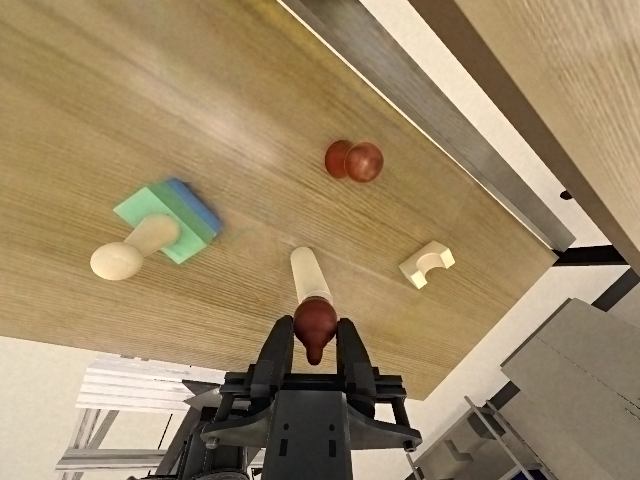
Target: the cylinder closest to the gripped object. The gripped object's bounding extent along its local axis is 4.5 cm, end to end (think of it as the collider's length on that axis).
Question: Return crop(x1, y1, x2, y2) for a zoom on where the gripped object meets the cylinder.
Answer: crop(260, 250, 390, 380)
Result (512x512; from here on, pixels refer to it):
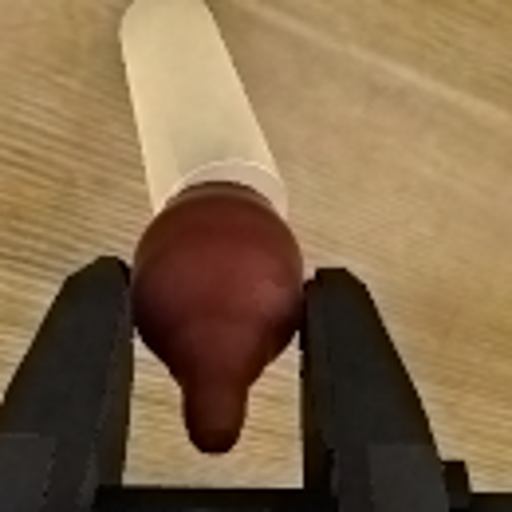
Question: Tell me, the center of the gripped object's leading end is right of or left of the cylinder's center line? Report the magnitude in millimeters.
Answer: 1.9 mm left
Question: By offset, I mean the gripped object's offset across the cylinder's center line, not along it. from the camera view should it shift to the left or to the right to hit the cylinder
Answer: to the right
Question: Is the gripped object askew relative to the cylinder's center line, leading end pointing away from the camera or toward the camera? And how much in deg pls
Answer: 3° away
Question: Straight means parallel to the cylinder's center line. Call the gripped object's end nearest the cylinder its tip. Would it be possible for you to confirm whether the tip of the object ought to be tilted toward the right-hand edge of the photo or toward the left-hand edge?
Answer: It ought to be tilted toward the left-hand edge.
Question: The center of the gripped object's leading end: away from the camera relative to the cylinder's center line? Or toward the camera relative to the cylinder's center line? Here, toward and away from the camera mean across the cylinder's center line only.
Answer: Toward
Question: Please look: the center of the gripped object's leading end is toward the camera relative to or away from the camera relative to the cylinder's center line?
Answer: Toward
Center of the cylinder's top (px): (224, 218)
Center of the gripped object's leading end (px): (219, 231)
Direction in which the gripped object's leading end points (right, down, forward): [0.00, -0.39, 0.92]
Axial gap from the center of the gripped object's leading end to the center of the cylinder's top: 12.4 mm
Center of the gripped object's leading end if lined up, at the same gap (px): (237, 259)
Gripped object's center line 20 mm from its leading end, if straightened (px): (241, 308)
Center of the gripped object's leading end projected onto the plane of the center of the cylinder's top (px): (207, 191)
